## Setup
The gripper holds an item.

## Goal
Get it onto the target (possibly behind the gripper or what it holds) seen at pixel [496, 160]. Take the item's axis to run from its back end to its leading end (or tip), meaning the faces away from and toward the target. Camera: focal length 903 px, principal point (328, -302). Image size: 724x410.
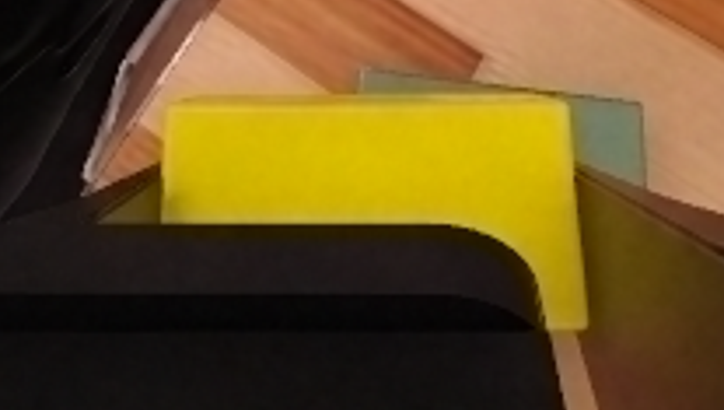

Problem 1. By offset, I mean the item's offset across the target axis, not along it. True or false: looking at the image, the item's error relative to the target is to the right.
False
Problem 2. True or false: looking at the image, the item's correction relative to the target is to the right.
True
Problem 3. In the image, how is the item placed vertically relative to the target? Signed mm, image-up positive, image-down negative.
-6.3 mm
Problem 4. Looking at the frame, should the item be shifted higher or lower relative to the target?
Higher
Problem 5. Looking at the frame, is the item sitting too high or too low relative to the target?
Too low
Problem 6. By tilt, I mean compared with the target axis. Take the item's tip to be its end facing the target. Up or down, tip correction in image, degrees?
Down 10°
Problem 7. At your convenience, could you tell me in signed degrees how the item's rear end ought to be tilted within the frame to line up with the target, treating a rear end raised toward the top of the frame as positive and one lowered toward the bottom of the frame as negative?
+10°
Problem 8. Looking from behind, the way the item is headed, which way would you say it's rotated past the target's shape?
Counterclockwise.
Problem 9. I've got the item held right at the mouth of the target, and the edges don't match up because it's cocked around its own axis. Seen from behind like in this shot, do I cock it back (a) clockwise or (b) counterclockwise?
a
